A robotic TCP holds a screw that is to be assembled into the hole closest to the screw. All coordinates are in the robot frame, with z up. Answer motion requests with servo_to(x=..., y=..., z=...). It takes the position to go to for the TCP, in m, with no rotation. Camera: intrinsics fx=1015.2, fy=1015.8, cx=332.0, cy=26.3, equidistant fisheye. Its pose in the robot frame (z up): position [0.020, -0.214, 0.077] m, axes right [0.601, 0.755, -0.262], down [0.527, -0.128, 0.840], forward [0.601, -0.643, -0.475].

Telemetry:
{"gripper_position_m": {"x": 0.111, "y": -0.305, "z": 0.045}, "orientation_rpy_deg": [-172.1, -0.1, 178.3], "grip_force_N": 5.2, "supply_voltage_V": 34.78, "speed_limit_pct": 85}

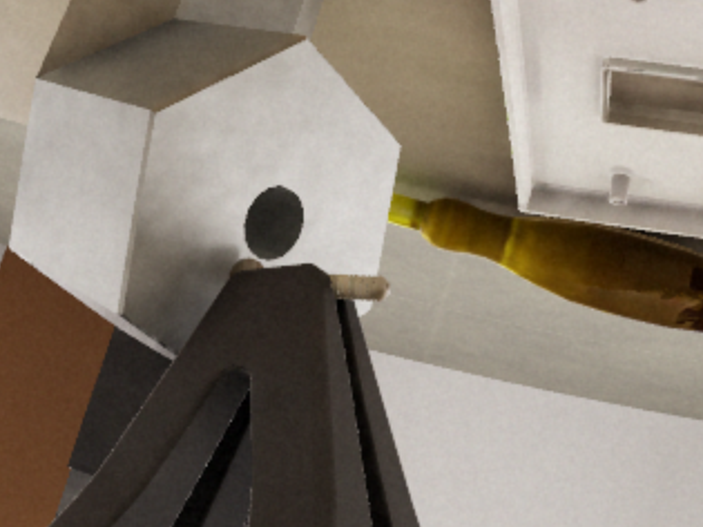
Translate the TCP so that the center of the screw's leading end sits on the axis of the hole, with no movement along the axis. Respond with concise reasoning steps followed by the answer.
Now at {"x": 0.111, "y": -0.305, "z": 0.045}
Move by {"x": 0.002, "y": 0.002, "z": -0.009}
x: 0.111 + 0.002 = 0.113
y: -0.305 + 0.002 = -0.303
z: 0.045 - 0.009 = 0.036
Answer: servo_to(x=0.113, y=-0.303, z=0.036)
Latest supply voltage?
34.78 V
